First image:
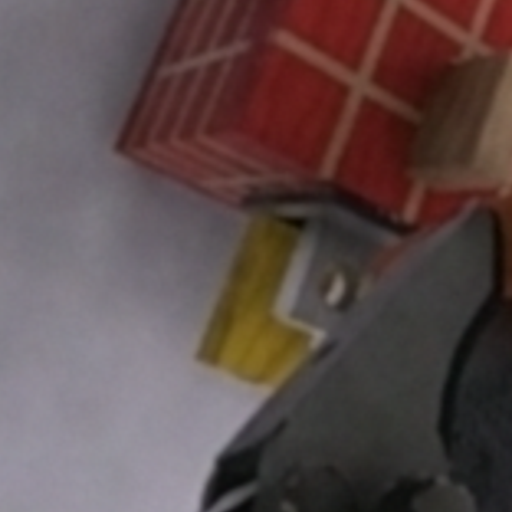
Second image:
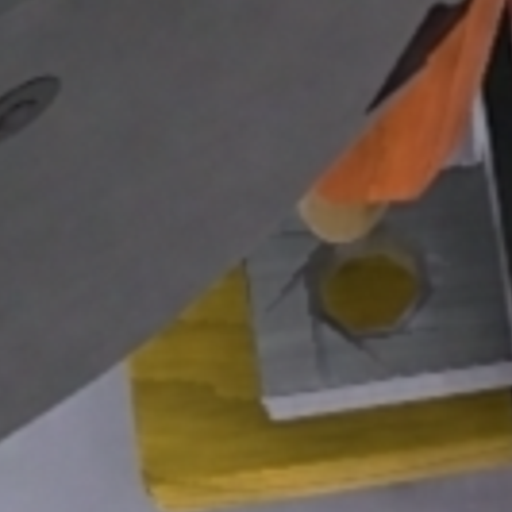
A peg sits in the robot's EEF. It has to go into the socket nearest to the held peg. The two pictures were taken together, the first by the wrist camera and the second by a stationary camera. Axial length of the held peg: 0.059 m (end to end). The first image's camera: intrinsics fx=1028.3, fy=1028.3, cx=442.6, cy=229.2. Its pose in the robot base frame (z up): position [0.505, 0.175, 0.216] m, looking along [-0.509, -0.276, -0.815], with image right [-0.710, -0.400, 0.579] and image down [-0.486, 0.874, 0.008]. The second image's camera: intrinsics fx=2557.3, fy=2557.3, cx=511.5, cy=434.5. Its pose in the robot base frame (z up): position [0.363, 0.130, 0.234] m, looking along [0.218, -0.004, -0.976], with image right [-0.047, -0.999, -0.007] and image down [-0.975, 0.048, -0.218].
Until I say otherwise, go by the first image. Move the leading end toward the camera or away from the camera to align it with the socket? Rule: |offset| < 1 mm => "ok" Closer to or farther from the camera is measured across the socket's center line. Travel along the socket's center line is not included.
Away
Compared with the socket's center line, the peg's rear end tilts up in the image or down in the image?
Up
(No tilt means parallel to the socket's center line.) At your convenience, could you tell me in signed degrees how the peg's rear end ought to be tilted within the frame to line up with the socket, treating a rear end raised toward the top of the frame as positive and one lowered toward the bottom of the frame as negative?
-12°
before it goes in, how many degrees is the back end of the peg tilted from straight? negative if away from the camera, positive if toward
+5°
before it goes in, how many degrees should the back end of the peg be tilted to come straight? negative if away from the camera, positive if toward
-5°
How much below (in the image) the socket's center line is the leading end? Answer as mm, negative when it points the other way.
+1.0
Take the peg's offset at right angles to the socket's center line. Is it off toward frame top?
No
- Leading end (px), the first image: (365, 296)
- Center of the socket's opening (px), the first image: (341, 287)
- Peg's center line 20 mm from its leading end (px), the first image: (422, 275)
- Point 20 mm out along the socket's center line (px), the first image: (400, 294)
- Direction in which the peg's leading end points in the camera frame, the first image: [-0.52, 0.22, 0.83]
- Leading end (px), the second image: (335, 223)
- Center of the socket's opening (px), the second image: (366, 280)
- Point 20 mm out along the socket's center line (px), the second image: (348, 197)
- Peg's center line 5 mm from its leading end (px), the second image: (342, 191)
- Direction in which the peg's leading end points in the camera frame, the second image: [-0.16, 0.37, 0.91]
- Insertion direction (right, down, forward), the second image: [0.01, 0.22, 0.98]
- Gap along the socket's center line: 11.2 mm
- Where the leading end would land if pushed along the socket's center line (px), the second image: (346, 268)
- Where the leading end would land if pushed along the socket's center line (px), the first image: (333, 292)
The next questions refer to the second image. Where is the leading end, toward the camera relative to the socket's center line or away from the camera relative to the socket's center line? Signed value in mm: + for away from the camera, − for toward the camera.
+1.2
